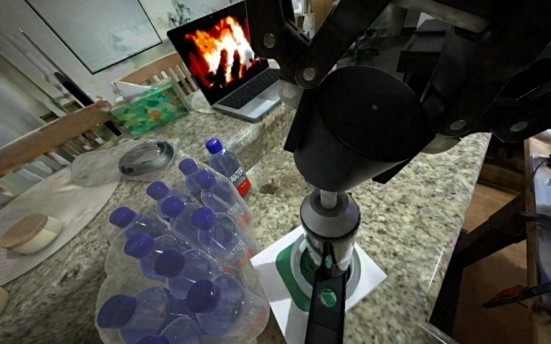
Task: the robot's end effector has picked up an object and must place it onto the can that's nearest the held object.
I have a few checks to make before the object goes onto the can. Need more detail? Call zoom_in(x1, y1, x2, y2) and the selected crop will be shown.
zoom_in(240, 60, 390, 210)
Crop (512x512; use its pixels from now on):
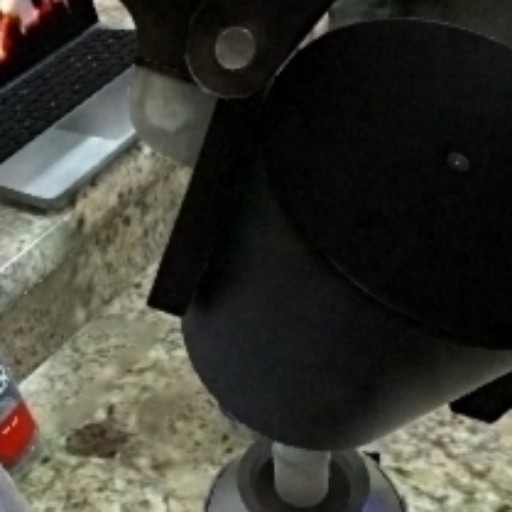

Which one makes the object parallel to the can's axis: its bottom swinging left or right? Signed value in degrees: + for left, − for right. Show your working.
Bottom at (307, 324)
30 mm back along its center line: (385, 240)
If it were straight, that would be at (307, 192)
The difference has a component of 77.4 px right
At about 6.74 px/mm, that's 77.4 / 6.74 = 11.5 mm
Its top leans asin(11.5 / 30) = 23° that way, so its bottom points left
Answer: -23

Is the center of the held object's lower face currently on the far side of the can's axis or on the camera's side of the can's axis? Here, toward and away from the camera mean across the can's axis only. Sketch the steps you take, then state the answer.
Bottom at (307, 324), can at (300, 443)
Gap along the axis ≈ 25.5 mm
Pushed straight on, it lands at (307, 405)
Its miss has a component of 38.2 px away from the camera
Scale that way ≈ 3.6 px/mm
Offset = 38.2 / 3.6 = 10.6 mm
Answer: far side

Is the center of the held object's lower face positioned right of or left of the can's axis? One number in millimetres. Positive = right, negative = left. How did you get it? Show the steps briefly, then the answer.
Bottom at (307, 324), can at (300, 443)
Gap along the axis ≈ 25.5 mm
Pushed straight on, it lands at (307, 405)
Its miss has a component of 6.5 px right
Scale that way ≈ 4.69 px/mm
Offset = 6.5 / 4.69 = 1.4 mm
Answer: +1.4

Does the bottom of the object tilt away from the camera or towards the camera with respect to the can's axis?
away

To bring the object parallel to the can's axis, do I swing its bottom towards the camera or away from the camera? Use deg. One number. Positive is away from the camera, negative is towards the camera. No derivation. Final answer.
-19
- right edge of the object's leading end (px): (430, 343)
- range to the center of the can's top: 14.2 cm
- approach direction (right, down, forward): [0.22, 0.65, 0.73]
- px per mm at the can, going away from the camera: 3.8
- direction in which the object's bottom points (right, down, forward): [-0.12, 0.35, 0.93]
